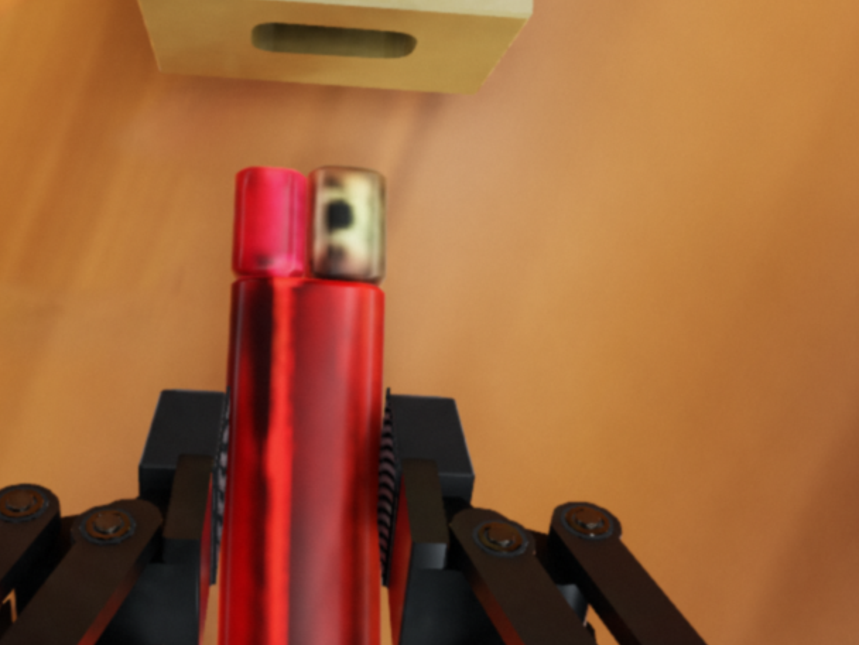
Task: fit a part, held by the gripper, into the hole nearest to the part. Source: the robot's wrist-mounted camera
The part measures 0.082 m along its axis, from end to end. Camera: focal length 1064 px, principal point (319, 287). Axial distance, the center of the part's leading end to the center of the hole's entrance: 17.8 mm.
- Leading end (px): (311, 170)
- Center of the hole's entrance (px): (333, 42)
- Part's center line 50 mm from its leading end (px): (298, 539)
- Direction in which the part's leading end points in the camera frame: [0.03, -0.98, 0.18]
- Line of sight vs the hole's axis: 71 degrees
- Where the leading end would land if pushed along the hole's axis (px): (318, 46)

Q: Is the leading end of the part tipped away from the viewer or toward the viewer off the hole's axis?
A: Away

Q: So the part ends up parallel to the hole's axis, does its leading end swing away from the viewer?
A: No

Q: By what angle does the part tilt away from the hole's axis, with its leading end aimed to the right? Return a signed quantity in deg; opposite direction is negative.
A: -1
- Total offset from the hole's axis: 2.9 mm
